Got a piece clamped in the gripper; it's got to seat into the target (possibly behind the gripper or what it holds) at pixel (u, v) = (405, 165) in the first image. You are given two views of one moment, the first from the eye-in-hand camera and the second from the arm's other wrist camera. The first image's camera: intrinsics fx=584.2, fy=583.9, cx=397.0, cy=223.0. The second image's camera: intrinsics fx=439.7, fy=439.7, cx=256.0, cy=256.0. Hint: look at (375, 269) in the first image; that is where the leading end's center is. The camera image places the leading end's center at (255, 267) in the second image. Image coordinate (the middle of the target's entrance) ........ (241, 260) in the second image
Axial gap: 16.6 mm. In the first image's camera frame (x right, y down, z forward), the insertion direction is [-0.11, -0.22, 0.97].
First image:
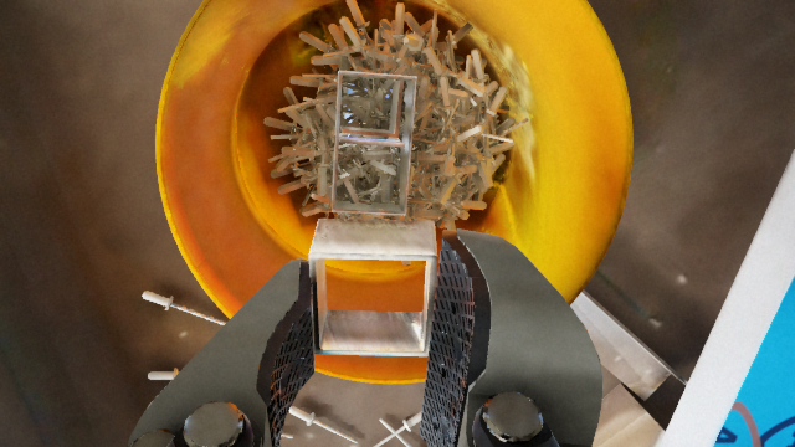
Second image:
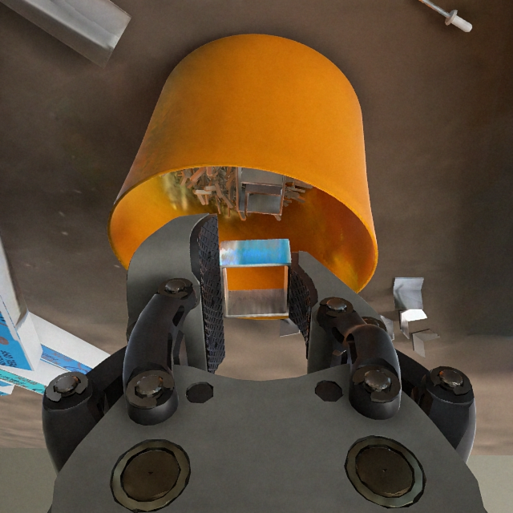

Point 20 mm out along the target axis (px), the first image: (417, 177)
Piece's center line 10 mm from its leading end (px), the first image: (373, 296)
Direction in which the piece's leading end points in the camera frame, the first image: [0.01, -0.49, 0.87]
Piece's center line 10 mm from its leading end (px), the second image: (255, 284)
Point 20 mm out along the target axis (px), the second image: (236, 300)
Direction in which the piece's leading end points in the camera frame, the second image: [-0.02, -0.63, 0.78]
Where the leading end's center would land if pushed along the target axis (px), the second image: (259, 233)
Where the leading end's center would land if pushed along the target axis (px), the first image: (370, 250)
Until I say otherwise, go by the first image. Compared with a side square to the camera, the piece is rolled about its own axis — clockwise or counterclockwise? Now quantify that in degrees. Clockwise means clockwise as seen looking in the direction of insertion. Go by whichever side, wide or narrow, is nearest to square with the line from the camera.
3.1° counterclockwise
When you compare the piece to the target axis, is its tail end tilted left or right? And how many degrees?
7.0° left
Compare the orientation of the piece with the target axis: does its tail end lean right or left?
Left
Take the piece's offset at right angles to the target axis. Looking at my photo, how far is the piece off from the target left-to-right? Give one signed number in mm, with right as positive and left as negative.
-8.9 mm
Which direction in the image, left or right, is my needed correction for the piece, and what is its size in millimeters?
Right, 8.9 mm
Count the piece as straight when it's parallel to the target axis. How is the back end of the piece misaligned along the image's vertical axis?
Tilted down
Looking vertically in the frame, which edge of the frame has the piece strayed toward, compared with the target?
The bottom edge
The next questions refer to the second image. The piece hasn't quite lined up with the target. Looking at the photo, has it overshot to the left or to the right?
It has overshot to the right.
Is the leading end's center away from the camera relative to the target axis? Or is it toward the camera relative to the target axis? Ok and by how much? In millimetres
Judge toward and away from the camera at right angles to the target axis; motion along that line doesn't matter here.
22.4 mm toward
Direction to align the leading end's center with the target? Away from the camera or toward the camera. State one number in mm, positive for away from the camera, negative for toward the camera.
22.4
